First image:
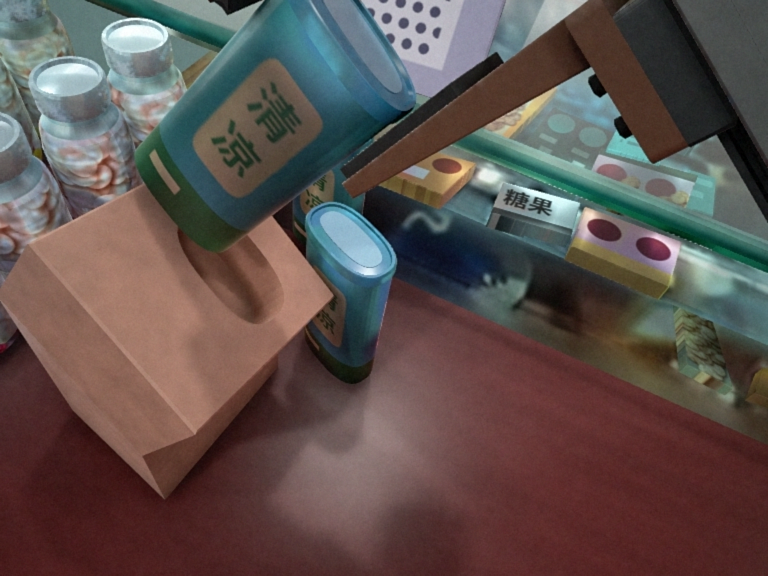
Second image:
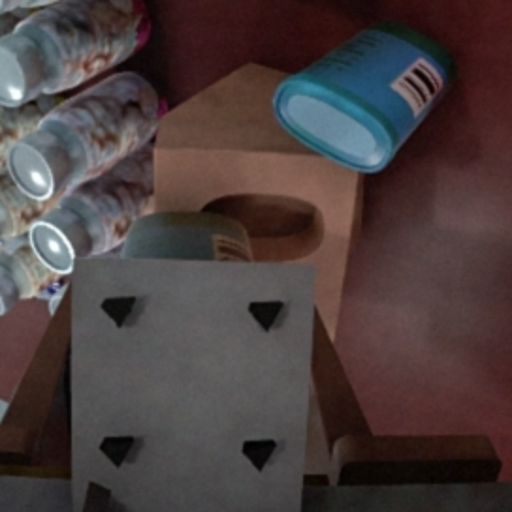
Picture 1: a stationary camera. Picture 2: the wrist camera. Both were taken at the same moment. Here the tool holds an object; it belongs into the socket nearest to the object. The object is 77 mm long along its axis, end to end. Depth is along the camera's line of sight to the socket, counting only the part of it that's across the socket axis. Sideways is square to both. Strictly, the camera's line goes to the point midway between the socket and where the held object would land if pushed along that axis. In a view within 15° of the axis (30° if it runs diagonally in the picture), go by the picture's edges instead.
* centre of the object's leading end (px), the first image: (188, 196)
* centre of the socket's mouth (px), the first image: (233, 265)
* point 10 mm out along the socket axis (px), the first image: (248, 253)
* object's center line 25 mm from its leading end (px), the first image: (233, 154)
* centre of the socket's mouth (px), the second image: (261, 228)
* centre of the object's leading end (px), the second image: (186, 242)
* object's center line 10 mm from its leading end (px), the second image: (186, 253)
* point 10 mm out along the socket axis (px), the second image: (263, 241)
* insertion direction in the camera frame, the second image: [0.02, -0.53, 0.85]
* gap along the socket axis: 8 mm
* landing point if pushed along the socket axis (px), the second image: (187, 232)
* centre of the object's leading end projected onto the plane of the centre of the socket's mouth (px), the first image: (177, 207)
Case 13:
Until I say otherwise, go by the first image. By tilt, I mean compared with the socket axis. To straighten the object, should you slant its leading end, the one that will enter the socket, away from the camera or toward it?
away
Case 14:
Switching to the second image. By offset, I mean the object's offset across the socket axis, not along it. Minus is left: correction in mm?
24 mm
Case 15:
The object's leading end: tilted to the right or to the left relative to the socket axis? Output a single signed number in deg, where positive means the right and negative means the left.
-1
